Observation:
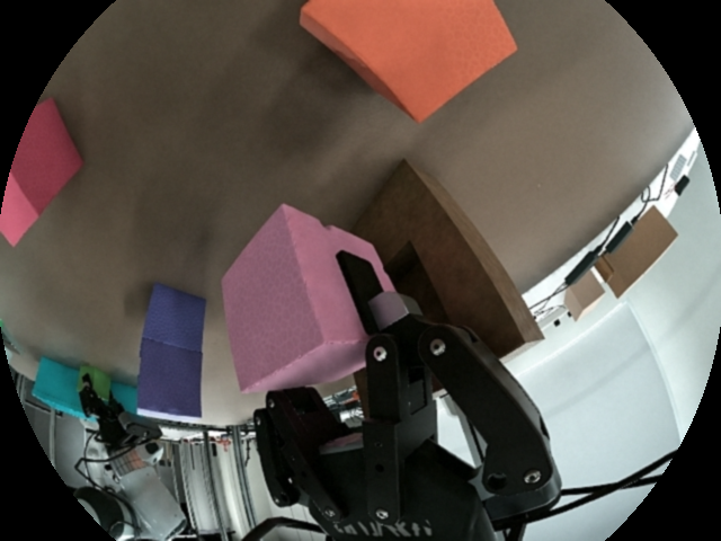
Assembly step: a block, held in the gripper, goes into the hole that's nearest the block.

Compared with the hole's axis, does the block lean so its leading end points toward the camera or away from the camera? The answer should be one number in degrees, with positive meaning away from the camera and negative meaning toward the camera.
19.2
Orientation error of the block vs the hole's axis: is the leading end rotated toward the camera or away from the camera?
Away
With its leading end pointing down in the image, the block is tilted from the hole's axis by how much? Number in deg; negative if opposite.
-0.6
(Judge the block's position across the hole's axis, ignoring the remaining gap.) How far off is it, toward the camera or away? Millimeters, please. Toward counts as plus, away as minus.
-11.8 mm
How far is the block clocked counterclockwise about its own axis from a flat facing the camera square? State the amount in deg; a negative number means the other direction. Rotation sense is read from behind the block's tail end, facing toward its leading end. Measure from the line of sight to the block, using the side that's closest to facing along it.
31.6
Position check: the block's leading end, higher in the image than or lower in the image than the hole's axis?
Lower
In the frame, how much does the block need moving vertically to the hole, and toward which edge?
4.4 mm, toward the top edge
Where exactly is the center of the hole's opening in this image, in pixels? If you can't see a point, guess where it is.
(395, 311)
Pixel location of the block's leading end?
(353, 314)
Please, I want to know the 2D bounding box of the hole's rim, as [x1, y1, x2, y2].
[355, 238, 454, 378]
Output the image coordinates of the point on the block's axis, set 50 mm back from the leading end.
(282, 308)
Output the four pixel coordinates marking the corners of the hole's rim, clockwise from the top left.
(409, 238), (454, 331), (379, 378), (355, 297)
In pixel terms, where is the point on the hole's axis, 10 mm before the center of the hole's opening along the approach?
(382, 309)
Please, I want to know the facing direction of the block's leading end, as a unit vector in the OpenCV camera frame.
[0.58, 0.18, 0.79]
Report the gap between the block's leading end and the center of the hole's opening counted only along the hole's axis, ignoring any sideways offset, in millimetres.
20.6 mm
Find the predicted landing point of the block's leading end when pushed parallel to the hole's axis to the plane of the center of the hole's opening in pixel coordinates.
(381, 317)
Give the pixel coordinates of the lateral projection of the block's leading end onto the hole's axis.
(366, 308)
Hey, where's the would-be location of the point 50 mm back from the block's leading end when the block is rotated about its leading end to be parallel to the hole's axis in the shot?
(267, 304)
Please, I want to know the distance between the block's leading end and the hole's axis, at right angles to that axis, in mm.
12.5 mm
